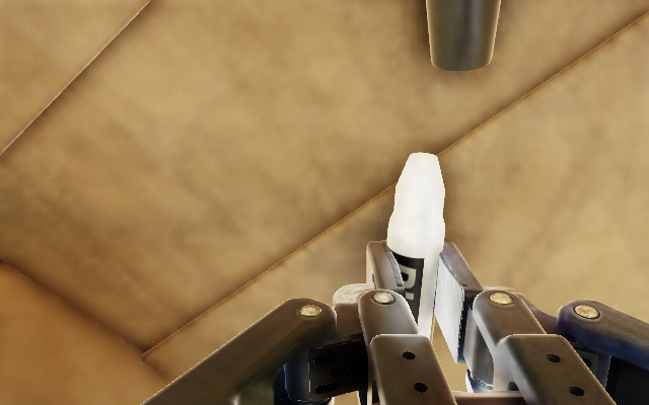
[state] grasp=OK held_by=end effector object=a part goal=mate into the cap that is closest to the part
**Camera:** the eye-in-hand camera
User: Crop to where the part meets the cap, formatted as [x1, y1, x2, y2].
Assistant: [200, 0, 560, 360]
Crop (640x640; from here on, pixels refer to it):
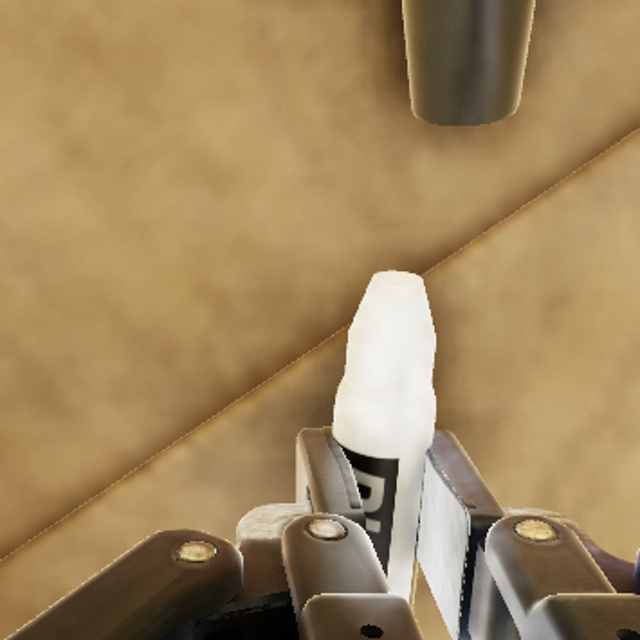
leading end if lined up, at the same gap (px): (459, 265)
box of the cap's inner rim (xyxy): [413, 92, 516, 124]
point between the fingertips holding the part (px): (371, 478)
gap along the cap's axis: 26.1 mm
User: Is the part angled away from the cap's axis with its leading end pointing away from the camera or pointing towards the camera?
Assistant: away
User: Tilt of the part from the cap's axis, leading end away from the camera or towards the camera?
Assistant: away
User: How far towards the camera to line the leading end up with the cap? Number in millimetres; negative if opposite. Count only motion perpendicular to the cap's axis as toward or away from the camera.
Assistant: -4.5
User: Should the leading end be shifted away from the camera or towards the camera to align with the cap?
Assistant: away
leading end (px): (397, 278)
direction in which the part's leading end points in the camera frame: [0.02, -0.92, -0.40]
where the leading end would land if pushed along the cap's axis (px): (396, 121)
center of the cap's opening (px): (464, 107)
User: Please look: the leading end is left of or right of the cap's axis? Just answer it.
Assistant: left
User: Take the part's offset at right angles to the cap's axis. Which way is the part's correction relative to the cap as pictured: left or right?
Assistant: Right
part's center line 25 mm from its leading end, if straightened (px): (398, 403)
